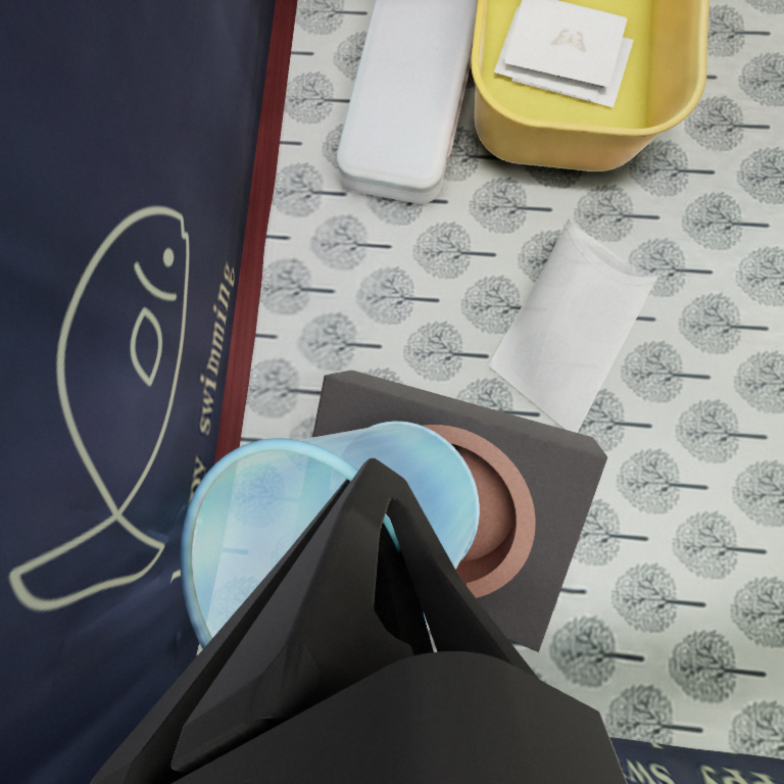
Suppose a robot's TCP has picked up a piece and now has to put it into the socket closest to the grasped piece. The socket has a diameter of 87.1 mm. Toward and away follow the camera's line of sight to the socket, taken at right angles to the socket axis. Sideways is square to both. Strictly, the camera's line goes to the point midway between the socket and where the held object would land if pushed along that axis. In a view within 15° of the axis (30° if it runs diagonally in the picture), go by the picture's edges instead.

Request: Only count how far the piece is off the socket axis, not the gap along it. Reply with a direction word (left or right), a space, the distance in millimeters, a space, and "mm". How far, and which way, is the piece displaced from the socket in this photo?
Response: left 22 mm
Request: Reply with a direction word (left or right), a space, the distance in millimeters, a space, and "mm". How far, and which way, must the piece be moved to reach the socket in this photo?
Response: right 22 mm
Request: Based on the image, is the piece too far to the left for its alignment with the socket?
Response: Yes
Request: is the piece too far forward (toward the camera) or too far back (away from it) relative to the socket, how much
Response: too far forward, 7 mm
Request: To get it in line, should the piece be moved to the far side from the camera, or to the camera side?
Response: To the far side from the camera, 7 mm.
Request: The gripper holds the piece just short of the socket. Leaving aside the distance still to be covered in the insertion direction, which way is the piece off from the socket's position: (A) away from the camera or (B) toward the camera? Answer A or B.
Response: B
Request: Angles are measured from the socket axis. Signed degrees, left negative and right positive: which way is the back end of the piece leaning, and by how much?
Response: -8°
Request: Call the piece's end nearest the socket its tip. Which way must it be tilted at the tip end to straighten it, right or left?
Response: left
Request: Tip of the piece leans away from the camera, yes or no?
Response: Yes
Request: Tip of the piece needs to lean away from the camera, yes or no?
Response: No
